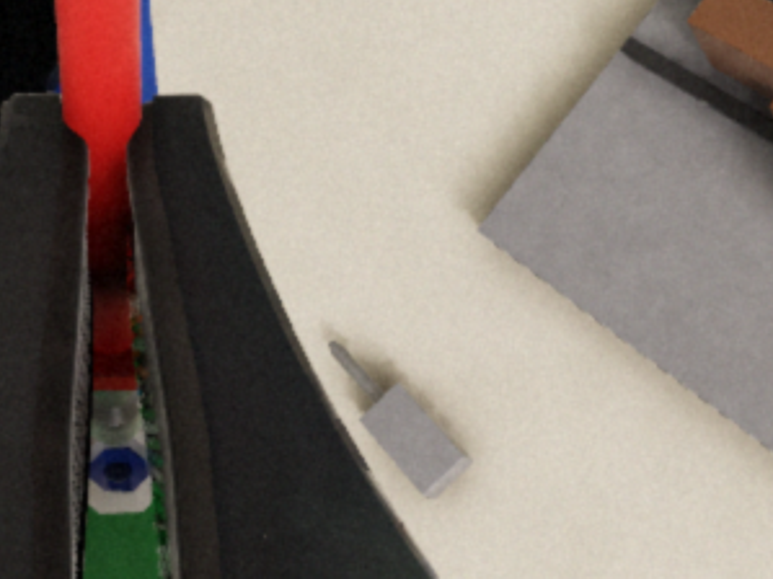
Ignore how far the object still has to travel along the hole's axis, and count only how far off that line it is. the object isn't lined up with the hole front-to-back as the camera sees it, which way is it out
back, away from the camera

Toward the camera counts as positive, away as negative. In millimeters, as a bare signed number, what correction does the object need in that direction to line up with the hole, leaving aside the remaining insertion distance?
2

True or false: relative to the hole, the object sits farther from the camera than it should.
True
